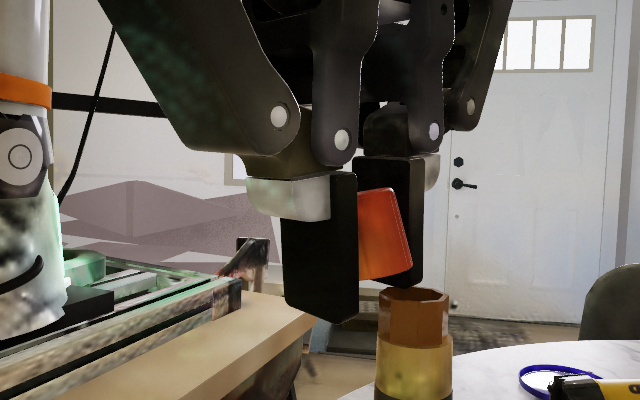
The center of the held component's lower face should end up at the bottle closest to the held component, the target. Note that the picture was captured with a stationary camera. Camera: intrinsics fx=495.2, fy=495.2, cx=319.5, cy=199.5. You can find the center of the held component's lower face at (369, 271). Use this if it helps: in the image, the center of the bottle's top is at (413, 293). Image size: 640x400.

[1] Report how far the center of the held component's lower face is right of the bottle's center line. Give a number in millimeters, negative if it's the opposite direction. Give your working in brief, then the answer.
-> Bottom at (369, 271), bottle at (413, 293)
Gap along the axis ≈ 6.4 mm
Pushed straight on, it lands at (368, 295)
Its miss has a component of 44.5 px left
Scale that way ≈ 3.72 px/mm
Offset = 44.5 / 3.72 = 12.0 mm
So: -12.0

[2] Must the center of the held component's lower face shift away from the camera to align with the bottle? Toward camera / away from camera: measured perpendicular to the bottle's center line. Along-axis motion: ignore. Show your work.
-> Bottom at (369, 271), bottle at (413, 293)
Gap along the axis ≈ 6.4 mm
Pushed straight on, it lands at (368, 295)
Its miss has a component of 4.1 px toward the camera
Scale that way ≈ 0.92 px/mm
Offset = 4.1 / 0.92 = 4.5 mm
So: yes

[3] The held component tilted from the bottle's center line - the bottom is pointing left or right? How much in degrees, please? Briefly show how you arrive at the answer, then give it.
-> Bottom at (369, 271)
10 mm back along its center line: (363, 234)
If it were straight, that would be at (370, 234)
The difference has a component of 7.3 px left
At about 3.75 px/mm, that's 7.3 / 3.75 = 1.9 mm
Its top leans asin(1.9 / 10) = 11° that way, so its bottom points right
So: 11 deg right
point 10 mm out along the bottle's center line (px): (414, 257)
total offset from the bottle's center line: 12.8 mm
